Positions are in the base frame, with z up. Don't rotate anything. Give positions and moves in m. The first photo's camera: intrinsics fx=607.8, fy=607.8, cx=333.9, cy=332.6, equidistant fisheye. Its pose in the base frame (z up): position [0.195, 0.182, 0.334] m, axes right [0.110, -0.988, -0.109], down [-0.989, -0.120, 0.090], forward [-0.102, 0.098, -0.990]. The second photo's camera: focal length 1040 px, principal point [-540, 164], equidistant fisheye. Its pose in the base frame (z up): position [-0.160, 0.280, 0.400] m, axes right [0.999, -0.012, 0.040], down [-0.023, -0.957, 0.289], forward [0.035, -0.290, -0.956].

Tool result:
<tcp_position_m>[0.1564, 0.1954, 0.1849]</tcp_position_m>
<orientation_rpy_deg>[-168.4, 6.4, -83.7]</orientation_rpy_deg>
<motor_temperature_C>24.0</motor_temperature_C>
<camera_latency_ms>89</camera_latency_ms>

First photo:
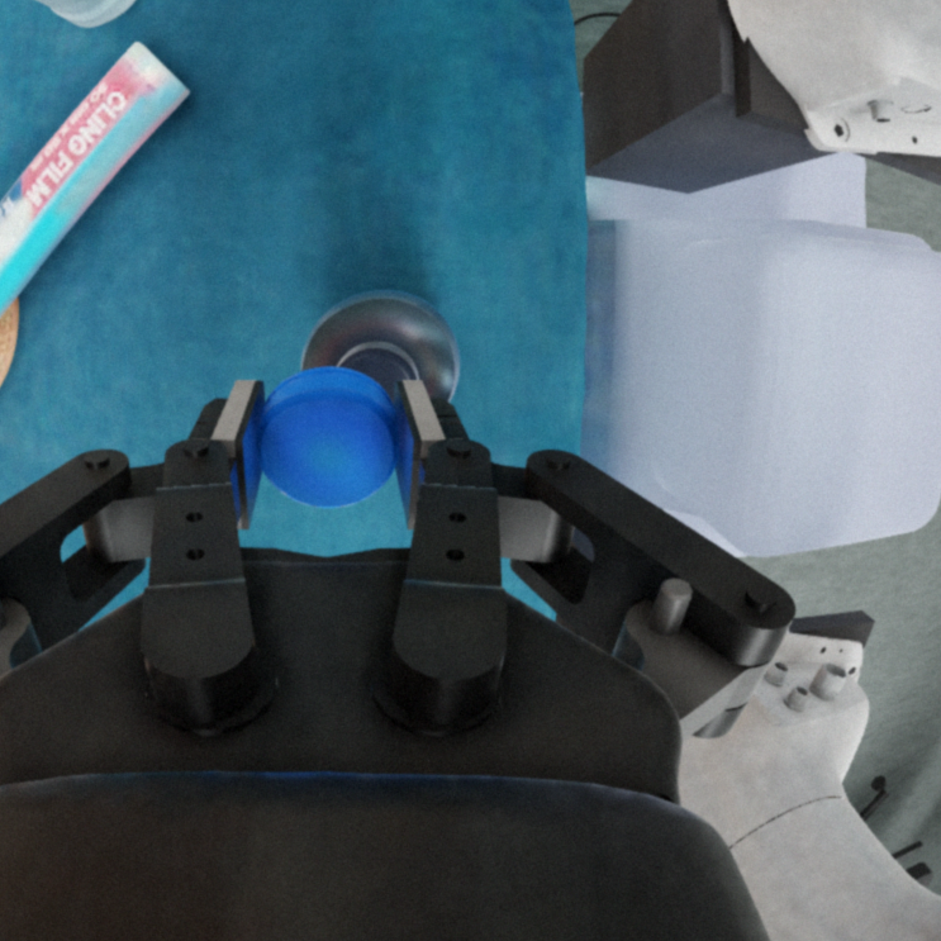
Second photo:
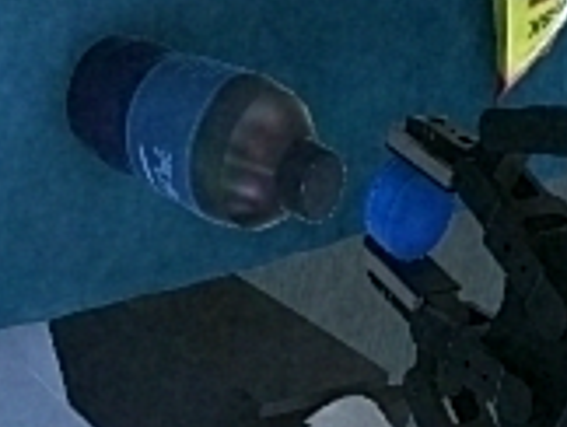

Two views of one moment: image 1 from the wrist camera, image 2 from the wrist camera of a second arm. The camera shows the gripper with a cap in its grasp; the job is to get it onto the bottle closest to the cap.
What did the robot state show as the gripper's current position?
[0.1564, 0.1954, 0.1849]
